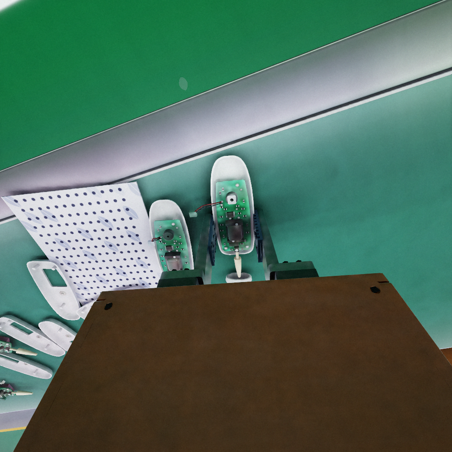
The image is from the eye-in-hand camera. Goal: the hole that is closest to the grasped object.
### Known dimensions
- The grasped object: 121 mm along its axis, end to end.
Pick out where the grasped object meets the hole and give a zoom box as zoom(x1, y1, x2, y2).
zoom(200, 220, 300, 320)
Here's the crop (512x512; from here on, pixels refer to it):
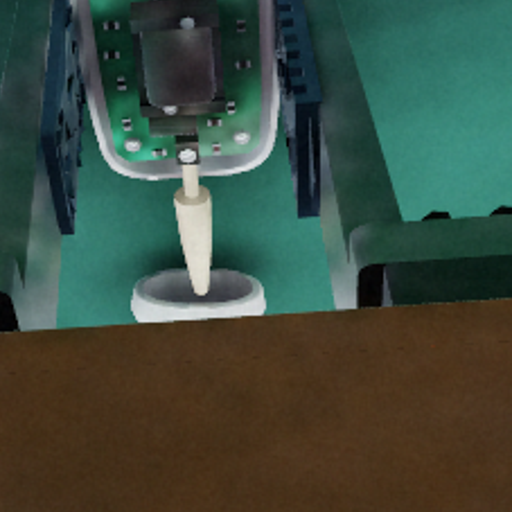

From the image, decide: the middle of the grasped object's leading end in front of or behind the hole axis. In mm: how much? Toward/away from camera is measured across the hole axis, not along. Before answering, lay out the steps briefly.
Leading end at x=201, y=289, hole at x=198, y=287
Gap along the axis ≈ 0.7 mm
Pushed straight in, it lands at x=201, y=292
Its miss has a component of 5.6 px toward the viewer
Scale that way ≈ 3.55 px/mm
Offset = 5.6 / 3.55 = 1.6 mm
Answer: In front, 1.6 mm
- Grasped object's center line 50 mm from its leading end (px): x=181, y=83
